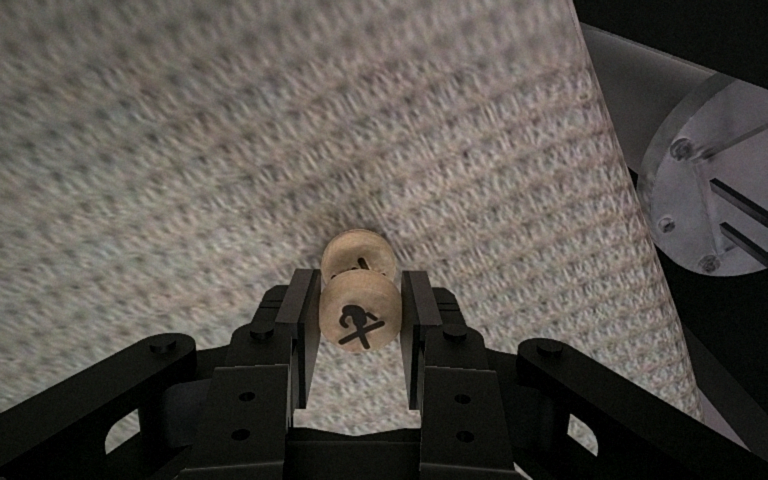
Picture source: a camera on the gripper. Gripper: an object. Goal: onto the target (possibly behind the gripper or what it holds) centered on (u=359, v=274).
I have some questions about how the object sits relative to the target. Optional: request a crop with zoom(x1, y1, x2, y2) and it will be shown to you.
zoom(280, 170, 460, 350)
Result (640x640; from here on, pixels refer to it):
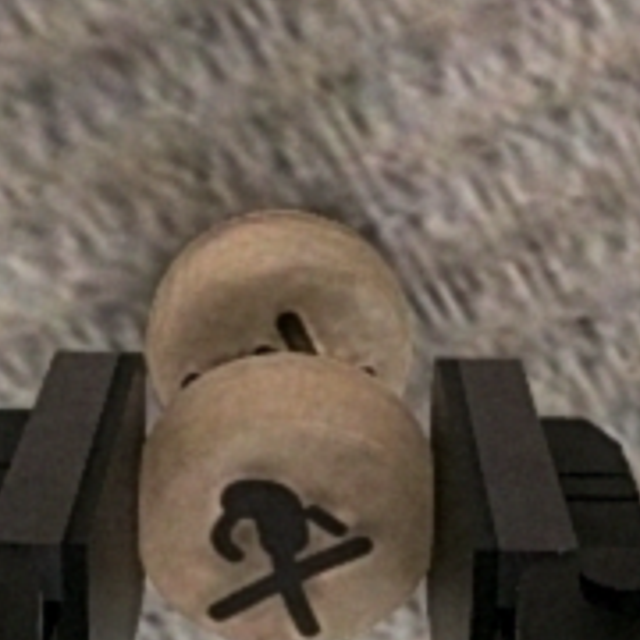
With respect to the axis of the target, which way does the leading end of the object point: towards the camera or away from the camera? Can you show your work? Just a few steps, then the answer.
Leading end at (288, 461)
10 mm back along its center line: (285, 540)
If it were straight, that would be at (296, 535)
The difference has a component of 4.9 px away from the camera
At about 10.03 px/mm, that's 4.9 / 10.03 = 0.5 mm
Its tail end leans asin(0.5 / 10) = 3° that way, so its leading end points towards the camera
Answer: Towards
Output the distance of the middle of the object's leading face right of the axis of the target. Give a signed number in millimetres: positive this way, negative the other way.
-0.4
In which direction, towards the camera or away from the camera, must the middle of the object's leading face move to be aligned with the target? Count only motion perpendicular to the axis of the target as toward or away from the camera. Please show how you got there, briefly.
Leading end at (288, 461), target at (283, 372)
Gap along the axis ≈ 18.8 mm
Pushed straight on, it lands at (275, 341)
Its miss has a component of 31.9 px towards the camera
Scale that way ≈ 9.11 px/mm
Offset = 31.9 / 9.11 = 3.5 mm
Answer: Away
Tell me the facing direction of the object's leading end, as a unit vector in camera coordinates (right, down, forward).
[-0.02, -0.54, 0.84]
